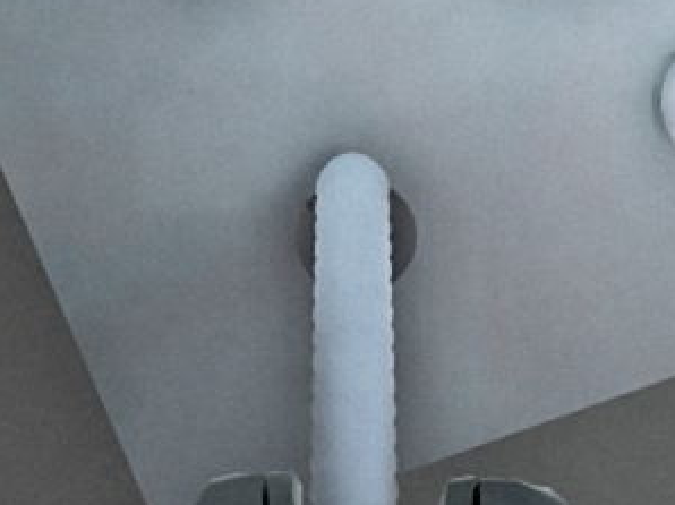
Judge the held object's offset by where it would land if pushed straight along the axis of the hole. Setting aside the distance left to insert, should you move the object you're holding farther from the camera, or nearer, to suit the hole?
Farther
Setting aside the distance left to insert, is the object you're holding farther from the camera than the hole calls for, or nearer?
Nearer
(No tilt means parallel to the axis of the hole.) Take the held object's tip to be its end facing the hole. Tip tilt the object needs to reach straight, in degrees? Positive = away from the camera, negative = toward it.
+9°
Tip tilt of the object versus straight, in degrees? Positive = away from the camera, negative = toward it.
-9°
